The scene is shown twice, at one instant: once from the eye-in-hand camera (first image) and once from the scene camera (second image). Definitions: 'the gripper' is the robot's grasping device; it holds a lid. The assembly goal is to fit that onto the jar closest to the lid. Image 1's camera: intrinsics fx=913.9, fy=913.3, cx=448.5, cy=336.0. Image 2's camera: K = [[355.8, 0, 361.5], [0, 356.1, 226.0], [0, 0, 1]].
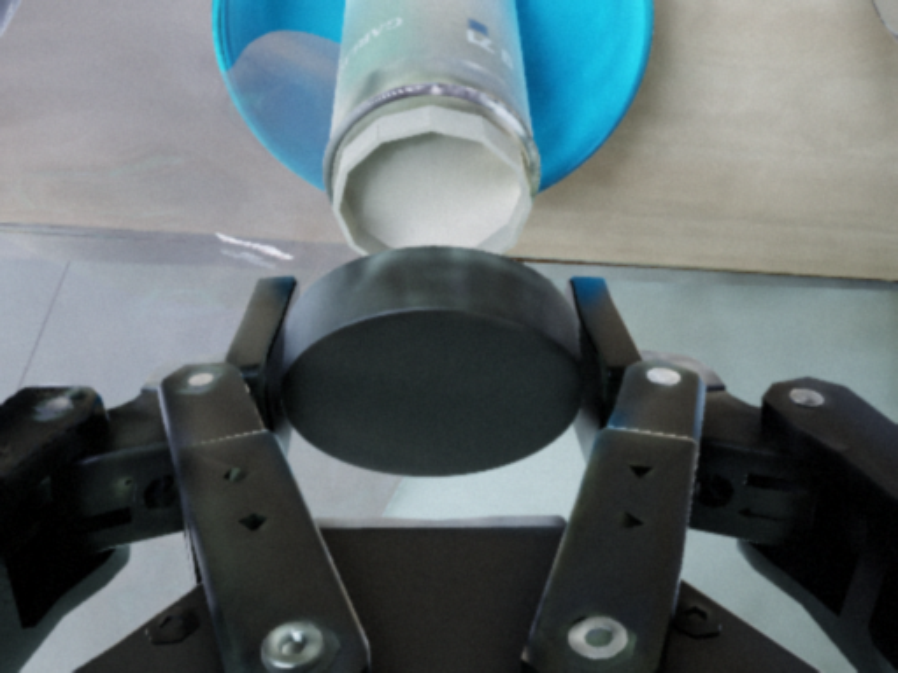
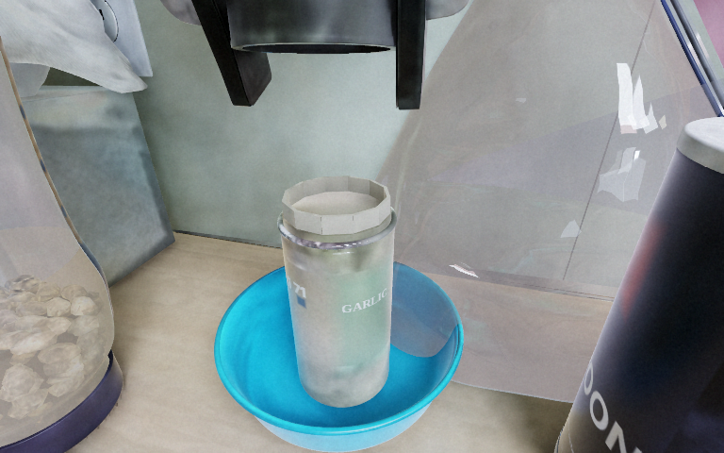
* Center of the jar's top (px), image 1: [432, 209]
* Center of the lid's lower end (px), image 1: [432, 344]
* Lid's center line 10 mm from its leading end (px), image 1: [433, 392]
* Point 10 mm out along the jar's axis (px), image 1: [432, 239]
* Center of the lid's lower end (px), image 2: [318, 49]
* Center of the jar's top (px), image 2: [336, 193]
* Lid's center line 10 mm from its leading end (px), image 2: [316, 11]
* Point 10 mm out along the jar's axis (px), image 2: [335, 170]
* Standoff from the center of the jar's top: 52.7 mm
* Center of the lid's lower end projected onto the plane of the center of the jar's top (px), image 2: [327, 208]
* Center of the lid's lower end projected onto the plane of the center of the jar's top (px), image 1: [430, 157]
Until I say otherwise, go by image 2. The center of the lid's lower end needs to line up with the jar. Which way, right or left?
Right
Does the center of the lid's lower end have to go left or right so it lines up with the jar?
Right
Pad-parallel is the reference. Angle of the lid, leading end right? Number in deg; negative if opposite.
0.6
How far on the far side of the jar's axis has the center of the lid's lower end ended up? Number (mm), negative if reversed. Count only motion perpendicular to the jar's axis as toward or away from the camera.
-13.7
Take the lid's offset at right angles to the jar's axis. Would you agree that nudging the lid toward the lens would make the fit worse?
Yes
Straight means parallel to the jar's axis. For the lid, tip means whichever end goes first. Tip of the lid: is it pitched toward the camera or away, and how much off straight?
Toward, 4.3°
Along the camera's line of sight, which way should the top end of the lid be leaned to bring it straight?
Toward the camera
